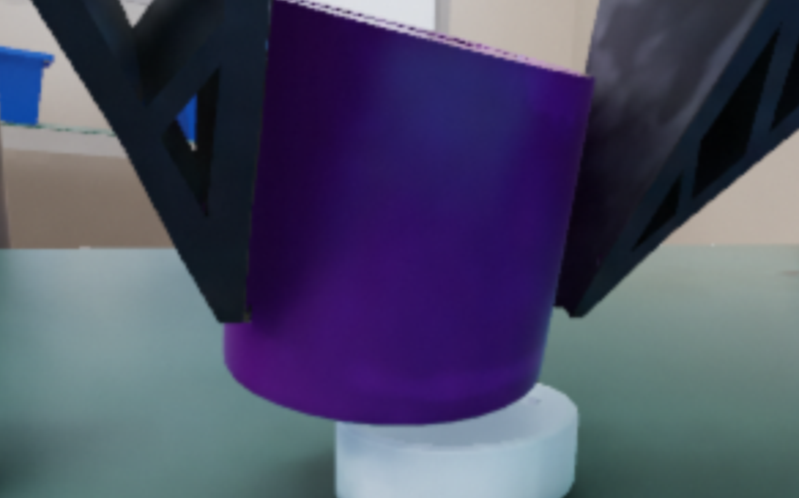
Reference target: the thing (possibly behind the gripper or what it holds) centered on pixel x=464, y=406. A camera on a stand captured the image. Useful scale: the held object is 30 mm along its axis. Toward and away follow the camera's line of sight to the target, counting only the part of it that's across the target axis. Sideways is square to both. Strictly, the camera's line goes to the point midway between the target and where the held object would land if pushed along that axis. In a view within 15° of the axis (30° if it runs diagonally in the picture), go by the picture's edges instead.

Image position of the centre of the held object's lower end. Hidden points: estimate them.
x=397, y=354
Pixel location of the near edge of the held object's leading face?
x=385, y=427
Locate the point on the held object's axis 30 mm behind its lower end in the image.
x=433, y=34
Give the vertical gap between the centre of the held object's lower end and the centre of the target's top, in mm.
5.3 mm
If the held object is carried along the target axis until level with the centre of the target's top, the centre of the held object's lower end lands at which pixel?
x=396, y=406
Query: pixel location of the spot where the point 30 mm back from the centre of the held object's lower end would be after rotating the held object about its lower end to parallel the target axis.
x=403, y=31
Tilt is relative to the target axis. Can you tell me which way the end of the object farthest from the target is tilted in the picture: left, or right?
Right
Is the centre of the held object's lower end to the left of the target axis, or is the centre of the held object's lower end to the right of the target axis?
left
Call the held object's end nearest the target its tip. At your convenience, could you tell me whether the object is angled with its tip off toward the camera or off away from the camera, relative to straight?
Away
